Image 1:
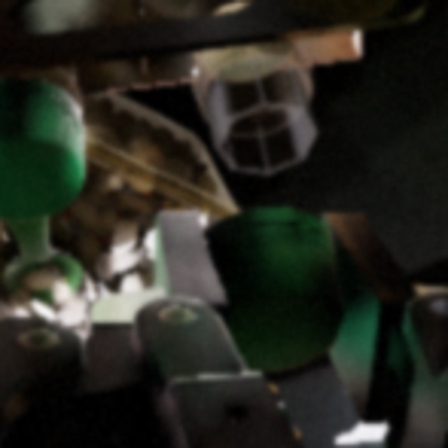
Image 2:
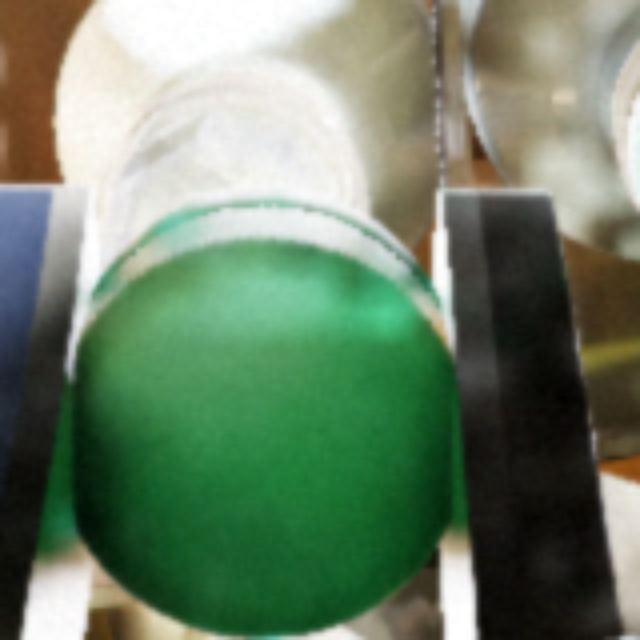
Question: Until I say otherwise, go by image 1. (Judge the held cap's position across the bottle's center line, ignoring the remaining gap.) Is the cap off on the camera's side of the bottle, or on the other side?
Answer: the camera's side
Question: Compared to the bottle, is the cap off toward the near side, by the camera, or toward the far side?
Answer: Toward the near side, 2 mm.
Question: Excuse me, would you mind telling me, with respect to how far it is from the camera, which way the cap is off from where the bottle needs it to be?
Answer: Too near the camera
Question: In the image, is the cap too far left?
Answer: Yes
